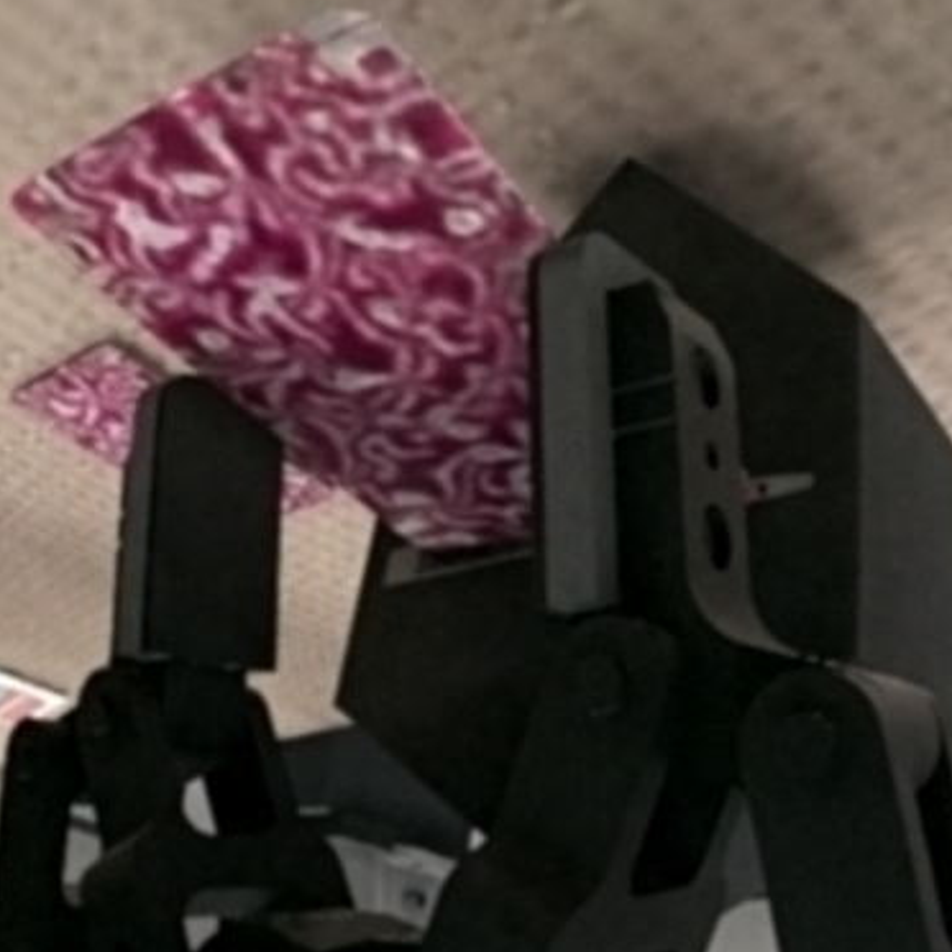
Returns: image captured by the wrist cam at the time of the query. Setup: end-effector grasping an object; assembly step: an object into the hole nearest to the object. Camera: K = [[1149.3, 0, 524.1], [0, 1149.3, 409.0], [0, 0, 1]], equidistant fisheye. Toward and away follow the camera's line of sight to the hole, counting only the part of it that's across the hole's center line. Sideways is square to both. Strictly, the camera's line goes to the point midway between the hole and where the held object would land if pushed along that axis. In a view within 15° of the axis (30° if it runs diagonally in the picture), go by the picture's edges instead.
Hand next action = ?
Swing the object's back end 5° down in the image, pivoting on its leading end. Move the object 3.7 mm away from the camera. Then guide it straight in.
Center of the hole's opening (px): (575, 521)
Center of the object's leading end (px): (581, 527)
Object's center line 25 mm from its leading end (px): (485, 436)
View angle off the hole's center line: 45°
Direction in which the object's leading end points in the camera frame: [0.54, 0.55, 0.64]
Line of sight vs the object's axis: 44°
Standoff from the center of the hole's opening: 1.8 mm
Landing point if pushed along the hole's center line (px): (588, 533)
